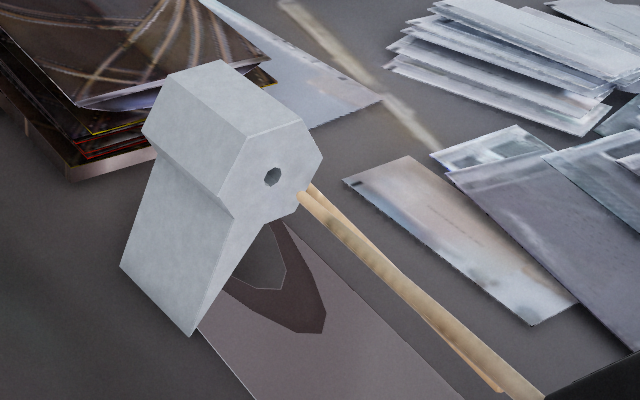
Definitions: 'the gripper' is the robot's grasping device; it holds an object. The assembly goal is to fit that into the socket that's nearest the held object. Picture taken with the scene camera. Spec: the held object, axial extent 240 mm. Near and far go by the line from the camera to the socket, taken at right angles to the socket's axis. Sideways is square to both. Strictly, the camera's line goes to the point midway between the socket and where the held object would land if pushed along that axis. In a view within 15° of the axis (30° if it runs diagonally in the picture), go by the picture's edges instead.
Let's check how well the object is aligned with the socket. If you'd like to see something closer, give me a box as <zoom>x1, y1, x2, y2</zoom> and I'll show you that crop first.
<zoom>210, 120, 370, 280</zoom>
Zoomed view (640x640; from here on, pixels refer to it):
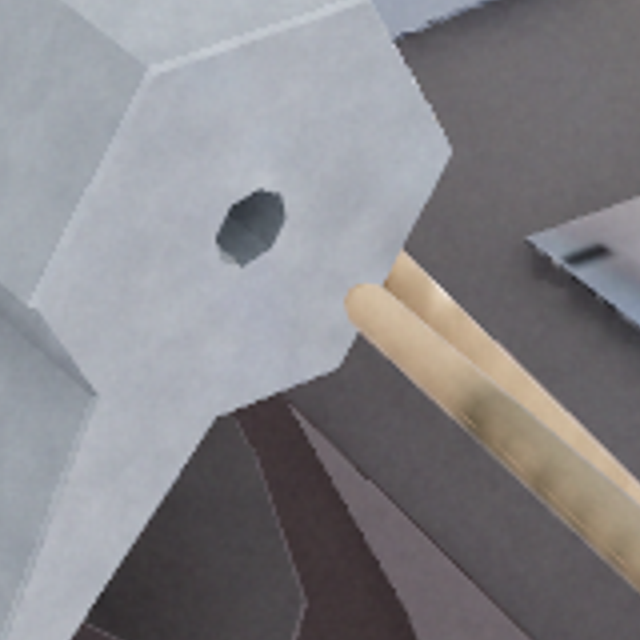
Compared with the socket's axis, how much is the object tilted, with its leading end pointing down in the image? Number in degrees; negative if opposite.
-2
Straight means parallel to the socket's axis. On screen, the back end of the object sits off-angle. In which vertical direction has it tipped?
Down
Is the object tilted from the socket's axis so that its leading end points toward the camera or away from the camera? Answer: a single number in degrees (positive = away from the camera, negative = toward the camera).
3
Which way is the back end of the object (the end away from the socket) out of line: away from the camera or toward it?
Toward it
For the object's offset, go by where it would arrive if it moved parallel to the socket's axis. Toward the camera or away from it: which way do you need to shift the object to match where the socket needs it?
Away
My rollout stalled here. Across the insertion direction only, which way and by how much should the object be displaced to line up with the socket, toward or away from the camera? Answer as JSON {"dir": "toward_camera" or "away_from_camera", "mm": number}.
{"dir": "away_from_camera", "mm": 6}
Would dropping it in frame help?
Yes
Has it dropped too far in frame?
No
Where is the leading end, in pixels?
(356, 296)
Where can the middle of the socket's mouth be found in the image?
(251, 227)
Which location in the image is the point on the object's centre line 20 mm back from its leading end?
(530, 450)
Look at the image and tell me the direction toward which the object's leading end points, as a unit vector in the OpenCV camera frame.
[-0.58, -0.50, 0.64]
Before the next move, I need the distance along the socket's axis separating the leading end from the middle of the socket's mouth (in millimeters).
16
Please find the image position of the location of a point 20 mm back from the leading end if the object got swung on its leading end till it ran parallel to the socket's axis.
(545, 446)
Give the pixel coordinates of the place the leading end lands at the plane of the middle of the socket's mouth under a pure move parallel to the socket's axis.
(215, 184)
